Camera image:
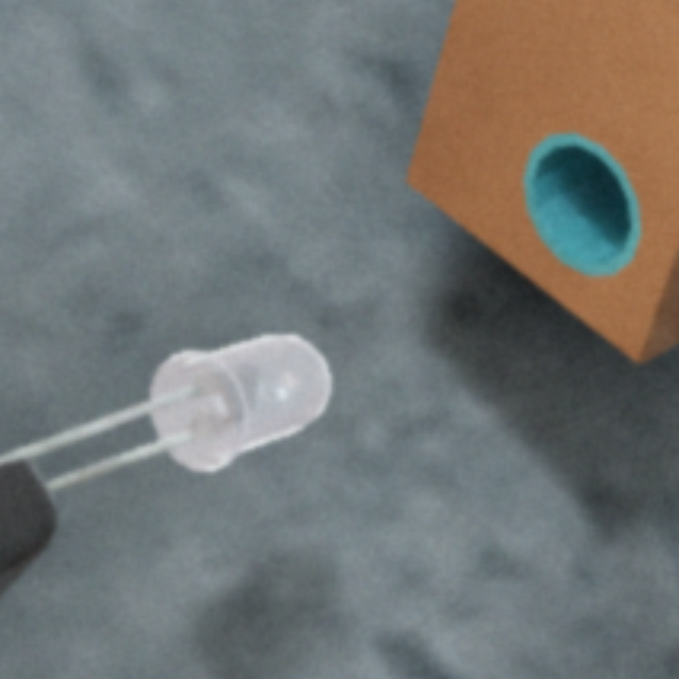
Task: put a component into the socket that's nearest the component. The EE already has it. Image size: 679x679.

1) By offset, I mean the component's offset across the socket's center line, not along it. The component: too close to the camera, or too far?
Too far
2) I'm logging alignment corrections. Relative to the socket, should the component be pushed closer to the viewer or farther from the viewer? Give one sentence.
It should be pushed closer to the viewer.
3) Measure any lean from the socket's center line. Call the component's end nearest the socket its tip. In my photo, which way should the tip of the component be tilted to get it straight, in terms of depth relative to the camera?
Toward the camera
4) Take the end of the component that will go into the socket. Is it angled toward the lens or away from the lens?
Away from the lens
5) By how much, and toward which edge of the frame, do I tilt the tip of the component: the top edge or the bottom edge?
7° toward the top edge
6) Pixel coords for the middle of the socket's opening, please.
(581,205)
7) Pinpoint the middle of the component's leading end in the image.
(313,373)
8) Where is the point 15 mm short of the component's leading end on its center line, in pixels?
(92,446)
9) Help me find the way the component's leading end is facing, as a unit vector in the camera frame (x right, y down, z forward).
[0.63, -0.19, 0.76]
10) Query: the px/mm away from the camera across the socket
13.9
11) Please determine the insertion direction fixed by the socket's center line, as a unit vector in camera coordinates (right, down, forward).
[0.66, -0.34, 0.67]
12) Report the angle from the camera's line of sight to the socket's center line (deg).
46 degrees
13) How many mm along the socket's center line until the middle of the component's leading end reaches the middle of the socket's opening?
12.4 mm
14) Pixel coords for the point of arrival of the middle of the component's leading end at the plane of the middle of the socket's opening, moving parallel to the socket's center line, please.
(479,286)
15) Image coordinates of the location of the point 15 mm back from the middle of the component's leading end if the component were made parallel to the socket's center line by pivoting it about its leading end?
(84,492)
